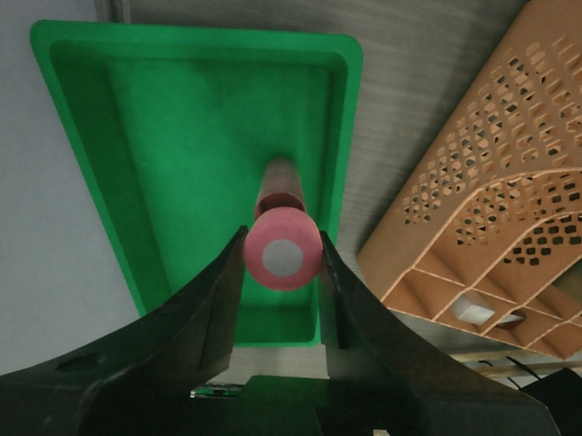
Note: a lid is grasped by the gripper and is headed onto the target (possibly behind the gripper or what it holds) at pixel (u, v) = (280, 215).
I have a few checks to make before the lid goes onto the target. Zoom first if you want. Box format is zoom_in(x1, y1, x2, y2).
zoom_in(220, 170, 360, 310)
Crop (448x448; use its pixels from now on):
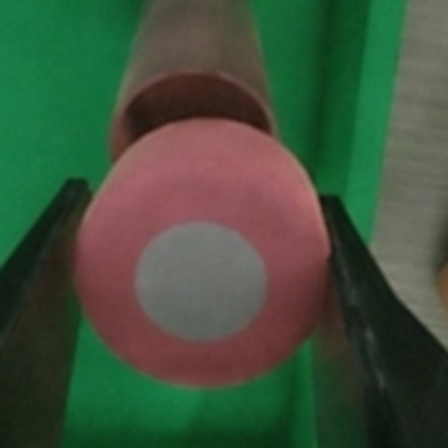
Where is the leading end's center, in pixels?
[208, 226]
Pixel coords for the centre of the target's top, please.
[194, 147]
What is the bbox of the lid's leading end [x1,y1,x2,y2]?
[97, 119, 319, 325]
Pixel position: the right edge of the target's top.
[280, 148]
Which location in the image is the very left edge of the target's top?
[107, 146]
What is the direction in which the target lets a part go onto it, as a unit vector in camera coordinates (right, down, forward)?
[-0.03, -0.46, 0.89]
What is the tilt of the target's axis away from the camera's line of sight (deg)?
27°
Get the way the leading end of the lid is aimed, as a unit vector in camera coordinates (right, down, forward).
[0.02, -0.28, 0.96]
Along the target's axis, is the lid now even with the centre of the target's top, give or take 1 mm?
no
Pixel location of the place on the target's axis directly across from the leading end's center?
[192, 226]
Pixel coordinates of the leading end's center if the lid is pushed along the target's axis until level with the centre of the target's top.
[207, 147]
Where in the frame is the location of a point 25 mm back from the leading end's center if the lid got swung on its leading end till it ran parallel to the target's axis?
[209, 308]
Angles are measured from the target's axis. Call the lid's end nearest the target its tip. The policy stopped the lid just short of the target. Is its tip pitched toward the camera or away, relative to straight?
Its tip is pitched away from the camera.
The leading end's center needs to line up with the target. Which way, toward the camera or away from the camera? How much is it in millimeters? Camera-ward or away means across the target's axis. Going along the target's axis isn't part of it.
0 mm
